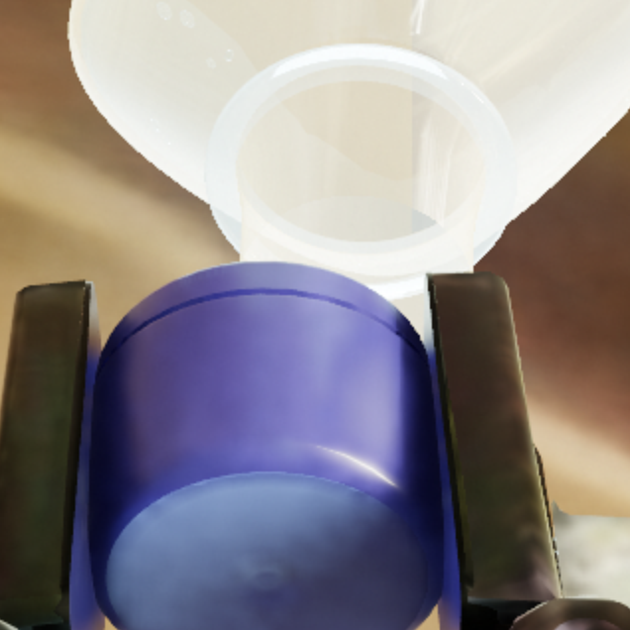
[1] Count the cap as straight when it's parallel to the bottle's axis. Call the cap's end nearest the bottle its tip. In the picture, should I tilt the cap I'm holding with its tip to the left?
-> No

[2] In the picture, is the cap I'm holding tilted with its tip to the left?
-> Yes

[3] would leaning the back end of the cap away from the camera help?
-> no

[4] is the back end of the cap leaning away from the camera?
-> yes

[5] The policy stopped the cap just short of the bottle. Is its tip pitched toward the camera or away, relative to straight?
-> Its tip is pitched toward the camera.

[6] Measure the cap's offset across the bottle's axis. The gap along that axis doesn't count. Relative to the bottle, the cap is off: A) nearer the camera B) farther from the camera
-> A

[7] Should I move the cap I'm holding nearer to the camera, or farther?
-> I should move it farther.

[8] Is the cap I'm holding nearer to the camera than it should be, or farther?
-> It's nearer than it should be.

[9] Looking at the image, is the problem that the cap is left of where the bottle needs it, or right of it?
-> It's left of it.

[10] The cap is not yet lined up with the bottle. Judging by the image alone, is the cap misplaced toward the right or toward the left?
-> Toward the left

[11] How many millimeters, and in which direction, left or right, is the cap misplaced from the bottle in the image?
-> 8 mm, left
